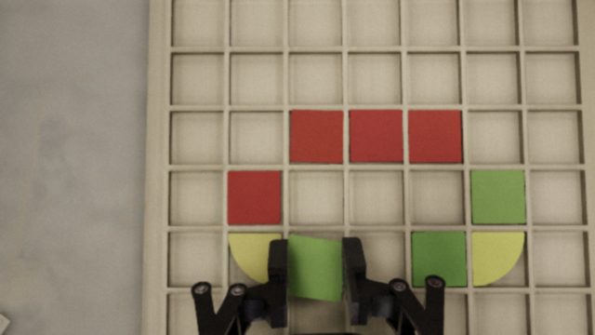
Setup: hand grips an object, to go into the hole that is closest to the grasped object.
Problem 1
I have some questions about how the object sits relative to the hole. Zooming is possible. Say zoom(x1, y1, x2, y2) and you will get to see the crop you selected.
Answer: zoom(260, 210, 380, 330)
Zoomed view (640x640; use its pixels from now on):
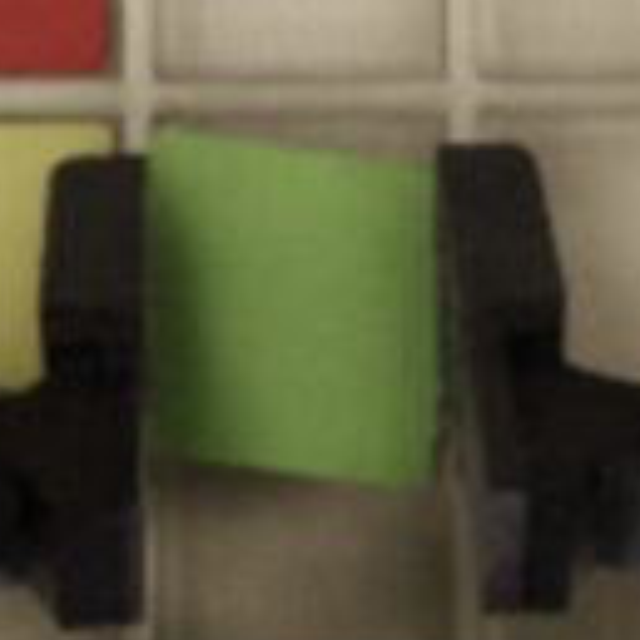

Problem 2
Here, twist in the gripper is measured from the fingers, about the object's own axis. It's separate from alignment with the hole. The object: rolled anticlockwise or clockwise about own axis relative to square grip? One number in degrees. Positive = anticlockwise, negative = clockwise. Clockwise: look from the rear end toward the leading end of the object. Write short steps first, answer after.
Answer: Across its leading end, its midline runs from [134, 281] to [442, 323]
Square in the fingers, that would run from [133, 306] to [444, 297]
So it's rolled about 9° clockwise
Answer: -9

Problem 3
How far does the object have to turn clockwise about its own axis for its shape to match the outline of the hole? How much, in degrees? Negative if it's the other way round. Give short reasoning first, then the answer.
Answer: Across its leading end, its midline runs from [134, 281] to [442, 323]
Matched to the hole, that would run from [133, 302] to [444, 302]
So it's rolled about 8° clockwise
Answer: -8

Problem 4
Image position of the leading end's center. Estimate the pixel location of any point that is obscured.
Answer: [288, 302]

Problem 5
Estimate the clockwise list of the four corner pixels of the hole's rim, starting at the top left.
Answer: [152, 112], [449, 111], [452, 413], [153, 414]

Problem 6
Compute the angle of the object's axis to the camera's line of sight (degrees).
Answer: 12°

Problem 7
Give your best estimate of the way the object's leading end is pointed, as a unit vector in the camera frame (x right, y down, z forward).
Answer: [0.01, 0.04, 1.00]

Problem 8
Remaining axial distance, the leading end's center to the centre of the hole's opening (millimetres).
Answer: Unclear when looking along the axis: probably 13 to 34 mm. A look from the side would help.

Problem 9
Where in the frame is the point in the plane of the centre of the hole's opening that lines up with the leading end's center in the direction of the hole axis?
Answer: [282, 272]
